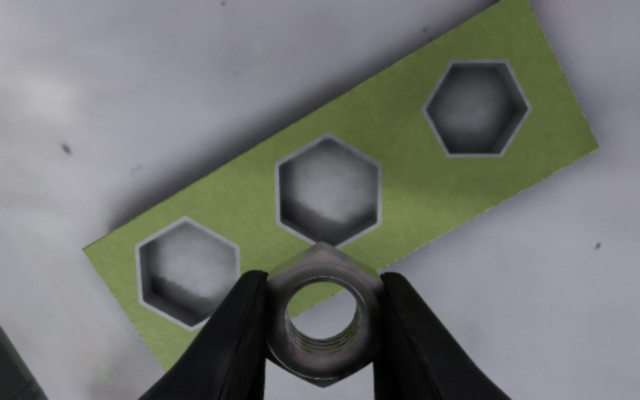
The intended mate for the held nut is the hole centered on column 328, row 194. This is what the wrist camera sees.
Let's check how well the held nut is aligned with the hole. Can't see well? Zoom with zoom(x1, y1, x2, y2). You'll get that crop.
zoom(130, 50, 480, 400)
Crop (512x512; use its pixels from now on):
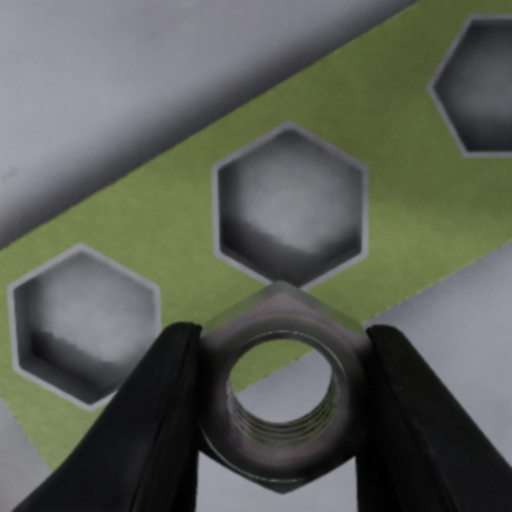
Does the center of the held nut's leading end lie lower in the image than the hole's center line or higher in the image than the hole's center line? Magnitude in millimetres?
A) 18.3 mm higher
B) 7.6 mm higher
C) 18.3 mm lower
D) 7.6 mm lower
C
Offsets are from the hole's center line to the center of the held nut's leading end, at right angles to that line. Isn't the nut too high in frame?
No
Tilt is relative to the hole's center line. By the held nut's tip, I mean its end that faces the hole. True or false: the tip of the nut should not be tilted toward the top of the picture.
False
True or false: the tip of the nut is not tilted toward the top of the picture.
True
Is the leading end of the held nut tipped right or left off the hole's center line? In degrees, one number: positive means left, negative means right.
+0.9
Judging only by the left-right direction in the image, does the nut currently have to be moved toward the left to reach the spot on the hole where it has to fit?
No
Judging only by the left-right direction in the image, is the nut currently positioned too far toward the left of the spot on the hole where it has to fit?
Yes
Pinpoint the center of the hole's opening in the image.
(290, 211)
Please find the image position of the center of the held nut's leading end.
(280, 369)
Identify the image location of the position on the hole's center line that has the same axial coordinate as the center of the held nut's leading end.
(294, 245)
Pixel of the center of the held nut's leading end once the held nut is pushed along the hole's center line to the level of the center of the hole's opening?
(280, 303)
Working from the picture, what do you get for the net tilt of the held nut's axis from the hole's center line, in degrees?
4.7°
